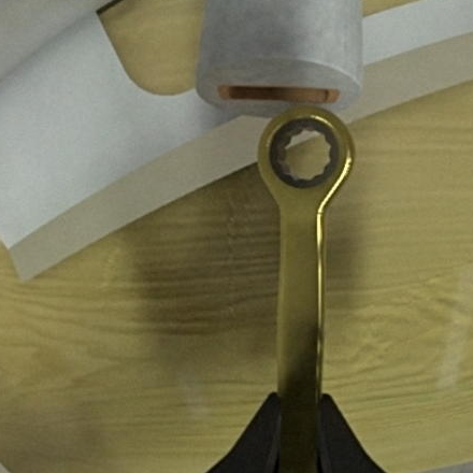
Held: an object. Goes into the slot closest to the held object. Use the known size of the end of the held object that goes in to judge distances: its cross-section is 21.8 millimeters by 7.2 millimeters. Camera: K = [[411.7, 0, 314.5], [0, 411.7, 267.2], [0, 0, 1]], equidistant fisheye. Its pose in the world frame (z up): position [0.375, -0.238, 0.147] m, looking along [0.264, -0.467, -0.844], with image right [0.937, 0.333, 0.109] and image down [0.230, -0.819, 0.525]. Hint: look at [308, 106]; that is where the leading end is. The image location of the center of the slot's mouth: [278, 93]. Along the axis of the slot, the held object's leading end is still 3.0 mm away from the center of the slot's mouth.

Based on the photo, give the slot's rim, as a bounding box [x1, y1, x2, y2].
[226, 86, 330, 102]
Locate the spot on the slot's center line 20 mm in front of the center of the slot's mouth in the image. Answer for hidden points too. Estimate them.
[274, 179]
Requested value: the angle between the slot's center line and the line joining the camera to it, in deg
68°
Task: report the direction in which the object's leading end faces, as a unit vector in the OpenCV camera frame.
[0.04, -0.98, -0.20]
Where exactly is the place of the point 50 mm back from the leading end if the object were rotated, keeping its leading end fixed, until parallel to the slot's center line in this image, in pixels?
[301, 331]
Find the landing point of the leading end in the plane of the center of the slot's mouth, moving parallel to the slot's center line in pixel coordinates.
[308, 94]
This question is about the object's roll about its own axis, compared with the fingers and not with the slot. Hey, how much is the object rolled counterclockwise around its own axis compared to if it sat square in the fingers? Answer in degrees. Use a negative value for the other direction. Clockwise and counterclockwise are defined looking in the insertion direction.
+13
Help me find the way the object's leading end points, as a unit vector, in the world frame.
[-0.24, 0.91, -0.34]
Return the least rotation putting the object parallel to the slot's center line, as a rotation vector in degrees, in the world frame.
[-9, -3, -1]
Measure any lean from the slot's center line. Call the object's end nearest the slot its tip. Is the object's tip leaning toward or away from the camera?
It's leaning toward the camera.
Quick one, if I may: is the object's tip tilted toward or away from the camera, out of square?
Toward
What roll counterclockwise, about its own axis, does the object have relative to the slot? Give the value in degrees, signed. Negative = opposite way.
+17
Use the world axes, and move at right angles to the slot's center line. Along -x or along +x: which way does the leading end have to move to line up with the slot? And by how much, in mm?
-x, 7 mm
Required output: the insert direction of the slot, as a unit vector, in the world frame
[-0.21, 0.85, -0.48]
